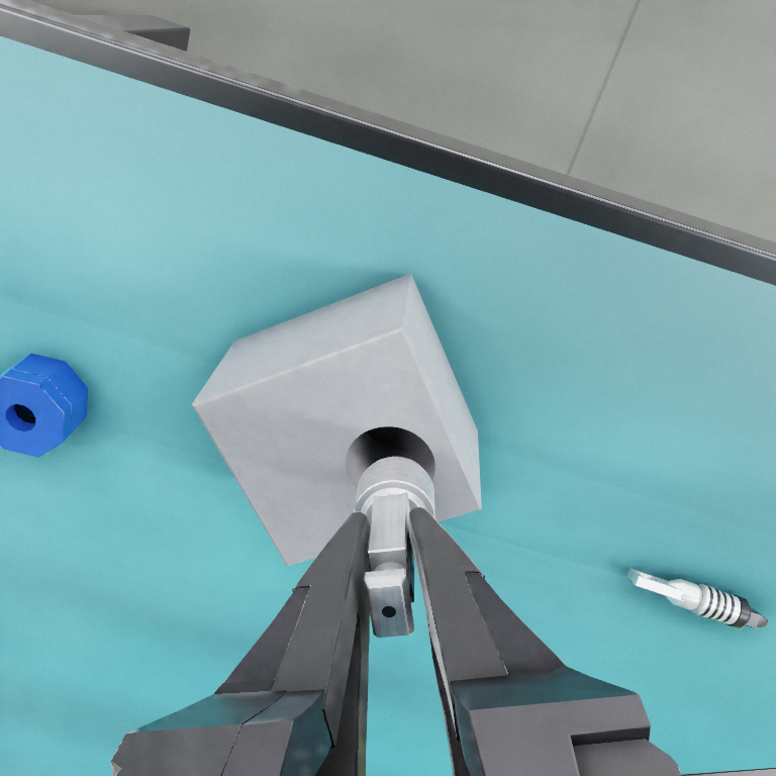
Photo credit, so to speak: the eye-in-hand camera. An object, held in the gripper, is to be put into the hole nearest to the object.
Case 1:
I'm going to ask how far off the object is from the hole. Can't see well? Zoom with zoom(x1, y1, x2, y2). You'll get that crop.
zoom(210, 386, 600, 776)
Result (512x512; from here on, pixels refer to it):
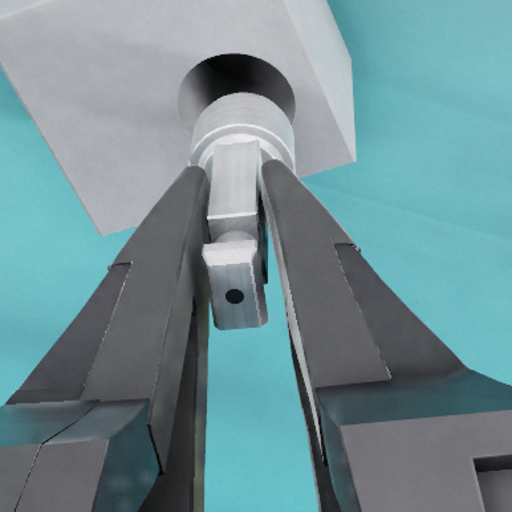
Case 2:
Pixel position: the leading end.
[243, 133]
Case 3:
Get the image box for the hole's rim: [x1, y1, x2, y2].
[177, 53, 295, 154]
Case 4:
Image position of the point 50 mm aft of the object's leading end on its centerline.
[235, 274]
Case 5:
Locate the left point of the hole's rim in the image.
[177, 97]
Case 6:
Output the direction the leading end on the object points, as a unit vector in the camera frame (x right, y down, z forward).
[0.04, -0.35, 0.94]
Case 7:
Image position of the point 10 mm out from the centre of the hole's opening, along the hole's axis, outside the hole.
[232, 129]
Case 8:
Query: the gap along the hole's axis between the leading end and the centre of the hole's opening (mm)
13 mm
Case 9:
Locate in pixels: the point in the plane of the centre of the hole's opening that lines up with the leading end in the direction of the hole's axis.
[247, 101]
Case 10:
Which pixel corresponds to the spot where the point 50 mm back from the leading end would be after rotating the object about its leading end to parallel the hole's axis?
[222, 297]
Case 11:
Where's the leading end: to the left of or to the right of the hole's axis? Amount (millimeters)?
Right, 3 mm
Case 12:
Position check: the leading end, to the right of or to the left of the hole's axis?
Right
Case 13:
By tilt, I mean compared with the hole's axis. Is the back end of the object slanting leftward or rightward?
It slants rightward.
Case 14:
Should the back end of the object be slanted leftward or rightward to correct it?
It should be slanted leftward.
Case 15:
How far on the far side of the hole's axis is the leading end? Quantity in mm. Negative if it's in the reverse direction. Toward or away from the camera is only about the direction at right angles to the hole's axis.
-2
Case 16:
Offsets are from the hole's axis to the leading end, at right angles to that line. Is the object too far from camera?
No
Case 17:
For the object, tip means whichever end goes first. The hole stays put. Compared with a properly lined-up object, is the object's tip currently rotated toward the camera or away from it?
The tip is rotated 6.0° away from the camera.
